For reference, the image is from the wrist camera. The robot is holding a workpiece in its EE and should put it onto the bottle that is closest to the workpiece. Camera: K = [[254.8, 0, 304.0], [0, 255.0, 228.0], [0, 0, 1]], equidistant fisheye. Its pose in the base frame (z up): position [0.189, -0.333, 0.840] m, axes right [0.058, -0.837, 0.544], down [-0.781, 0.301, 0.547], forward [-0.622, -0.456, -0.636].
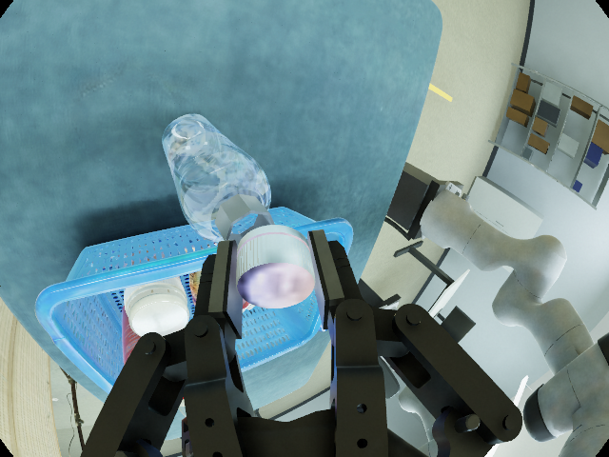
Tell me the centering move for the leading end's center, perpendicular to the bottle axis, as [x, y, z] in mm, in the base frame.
[0.3, 3.6, 0.0]

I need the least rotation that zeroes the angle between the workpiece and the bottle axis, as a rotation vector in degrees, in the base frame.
[25, 2, 0]

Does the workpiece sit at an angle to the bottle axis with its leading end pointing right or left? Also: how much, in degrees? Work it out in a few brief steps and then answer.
Leading end at (273, 252)
20 mm back along its center line: (276, 288)
If it were straight, that would be at (297, 282)
The difference has a component of 20.4 px left
At about 2.53 px/mm, that's 20.4 / 2.53 = 8.1 mm
Its tail end leans asin(8.1 / 20) = 24° that way, so its leading end points right
Answer: right, 24°

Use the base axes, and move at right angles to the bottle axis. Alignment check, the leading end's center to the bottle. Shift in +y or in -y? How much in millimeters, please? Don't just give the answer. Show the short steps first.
Move right ≈ -3.2 mm, along [0.40, -0.92, 0.00]
Move away from the camera ≈ -1.8 mm, along [-0.92, -0.40, 0.00]
y: -3.2 × -0.92 + -1.8 × -0.4 = 3.7 mm
Answer: +y, 3.7 mm

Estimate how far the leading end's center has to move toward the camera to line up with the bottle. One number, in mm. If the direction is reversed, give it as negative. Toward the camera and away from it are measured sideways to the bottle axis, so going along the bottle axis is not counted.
1.8

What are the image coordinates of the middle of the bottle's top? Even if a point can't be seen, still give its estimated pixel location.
(251, 234)

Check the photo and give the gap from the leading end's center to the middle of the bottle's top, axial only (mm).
16.0 mm

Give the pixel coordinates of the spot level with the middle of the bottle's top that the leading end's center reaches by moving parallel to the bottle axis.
(258, 232)
